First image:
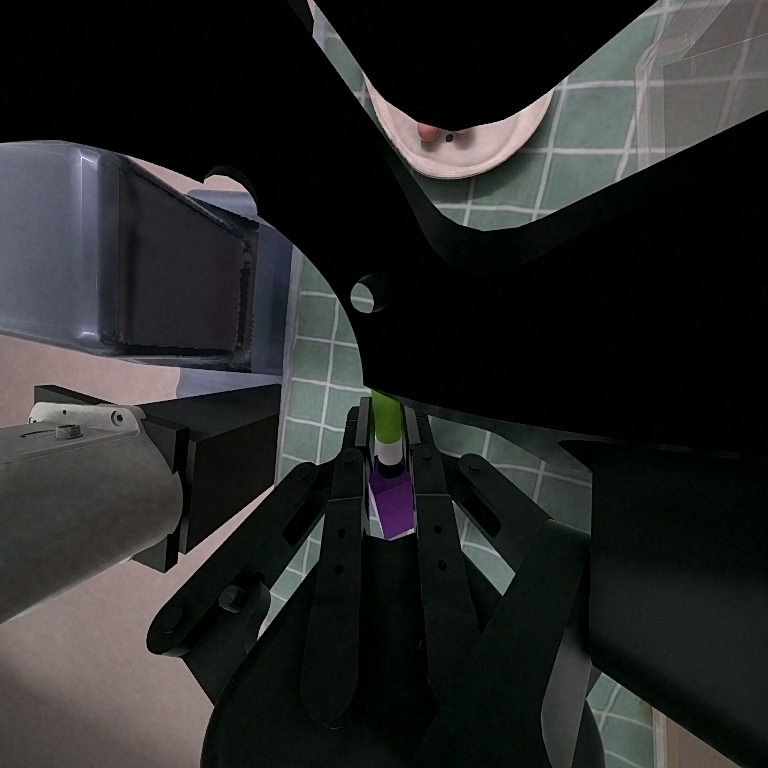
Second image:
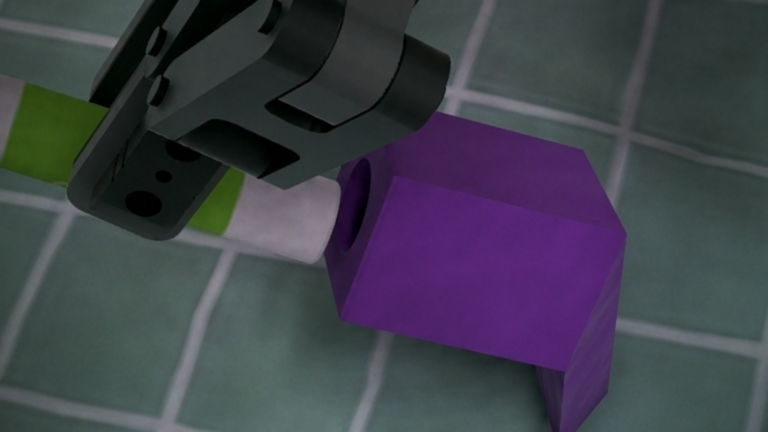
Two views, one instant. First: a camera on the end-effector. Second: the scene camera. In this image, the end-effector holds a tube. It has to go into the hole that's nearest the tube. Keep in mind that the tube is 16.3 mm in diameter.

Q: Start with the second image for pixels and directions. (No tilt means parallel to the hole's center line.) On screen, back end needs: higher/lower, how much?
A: Lower, 3.8°
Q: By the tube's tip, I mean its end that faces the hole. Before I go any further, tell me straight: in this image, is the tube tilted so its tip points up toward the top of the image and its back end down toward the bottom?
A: No
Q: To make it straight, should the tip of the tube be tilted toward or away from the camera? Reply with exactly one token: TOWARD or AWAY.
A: AWAY
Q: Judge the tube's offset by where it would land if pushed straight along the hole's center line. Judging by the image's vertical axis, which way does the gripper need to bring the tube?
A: Up
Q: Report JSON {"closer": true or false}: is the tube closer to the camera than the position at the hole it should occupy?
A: {"closer": false}
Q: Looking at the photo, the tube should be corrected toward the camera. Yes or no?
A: Yes
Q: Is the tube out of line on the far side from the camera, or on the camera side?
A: On the far side from the camera, 4.5 mm.
